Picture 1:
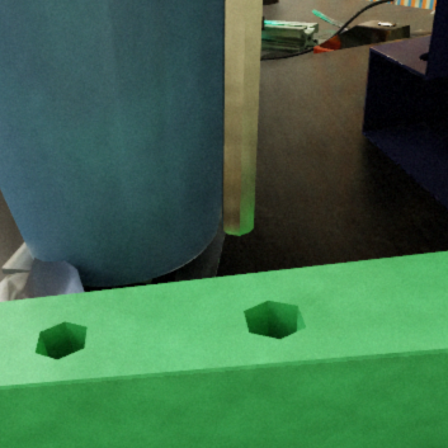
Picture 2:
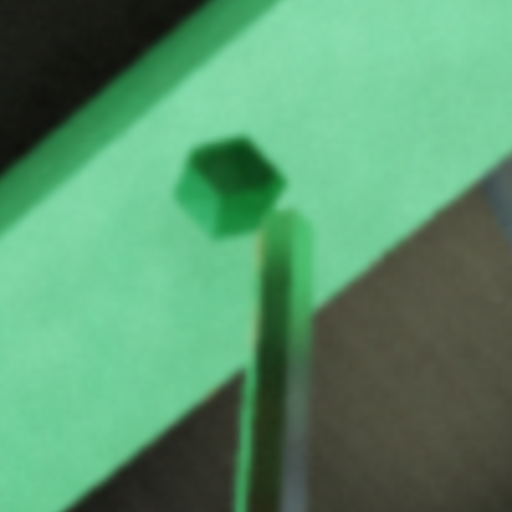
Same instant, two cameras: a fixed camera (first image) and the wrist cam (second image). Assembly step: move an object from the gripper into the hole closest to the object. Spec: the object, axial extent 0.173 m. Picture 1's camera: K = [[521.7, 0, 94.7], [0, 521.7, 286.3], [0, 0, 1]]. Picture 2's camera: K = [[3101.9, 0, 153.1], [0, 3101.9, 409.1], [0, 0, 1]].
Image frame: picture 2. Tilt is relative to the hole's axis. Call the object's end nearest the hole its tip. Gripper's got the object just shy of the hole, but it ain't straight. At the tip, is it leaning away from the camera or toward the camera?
Toward
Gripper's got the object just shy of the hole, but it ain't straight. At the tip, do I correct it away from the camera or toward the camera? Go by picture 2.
Away
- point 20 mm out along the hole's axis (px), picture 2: (218, 263)
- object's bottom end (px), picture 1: (237, 230)
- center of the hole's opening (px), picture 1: (273, 318)
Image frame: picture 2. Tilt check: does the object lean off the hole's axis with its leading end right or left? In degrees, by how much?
right, 1°
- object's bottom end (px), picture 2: (286, 229)
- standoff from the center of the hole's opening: 14.3 mm
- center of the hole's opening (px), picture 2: (229, 188)
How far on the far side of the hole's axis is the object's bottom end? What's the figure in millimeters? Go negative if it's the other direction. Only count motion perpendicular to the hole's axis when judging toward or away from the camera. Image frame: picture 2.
-1.5
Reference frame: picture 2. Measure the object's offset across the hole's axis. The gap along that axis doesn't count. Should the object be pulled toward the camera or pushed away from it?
pushed
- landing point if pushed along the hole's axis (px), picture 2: (290, 177)
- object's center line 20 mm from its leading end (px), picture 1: (241, 79)
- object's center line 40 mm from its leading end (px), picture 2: (252, 456)
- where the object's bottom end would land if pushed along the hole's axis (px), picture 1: (240, 311)
